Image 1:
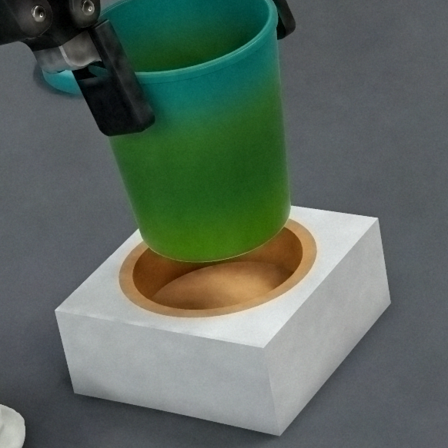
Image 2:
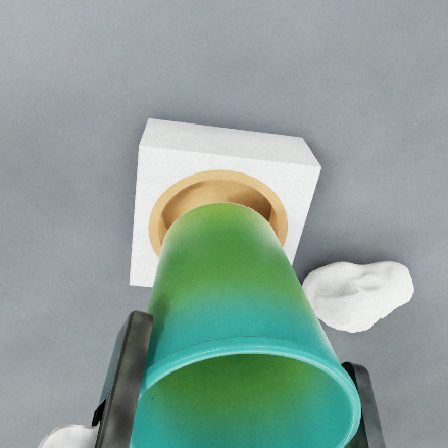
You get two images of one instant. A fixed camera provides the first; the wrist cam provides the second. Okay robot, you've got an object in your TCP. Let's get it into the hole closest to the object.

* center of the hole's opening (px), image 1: (217, 262)
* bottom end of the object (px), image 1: (216, 223)
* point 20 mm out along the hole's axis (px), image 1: (207, 212)
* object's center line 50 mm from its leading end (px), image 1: (190, 96)
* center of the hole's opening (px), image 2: (218, 231)
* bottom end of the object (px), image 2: (219, 248)
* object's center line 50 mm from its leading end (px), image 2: (230, 344)
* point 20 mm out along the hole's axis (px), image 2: (220, 258)
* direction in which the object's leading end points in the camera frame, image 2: [-0.03, -0.43, 0.90]
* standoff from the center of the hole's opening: 15.9 mm
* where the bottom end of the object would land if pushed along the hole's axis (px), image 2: (217, 227)
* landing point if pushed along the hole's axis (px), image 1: (224, 262)
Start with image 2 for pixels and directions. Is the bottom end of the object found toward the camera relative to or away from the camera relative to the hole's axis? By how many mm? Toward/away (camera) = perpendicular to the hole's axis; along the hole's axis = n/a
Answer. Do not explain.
toward, 2.4 mm
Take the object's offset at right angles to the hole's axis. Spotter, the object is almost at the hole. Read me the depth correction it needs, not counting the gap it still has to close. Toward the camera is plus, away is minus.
-2.4 mm
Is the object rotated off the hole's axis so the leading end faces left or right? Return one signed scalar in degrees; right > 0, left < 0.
-1
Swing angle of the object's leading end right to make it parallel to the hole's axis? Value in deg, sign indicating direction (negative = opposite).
1
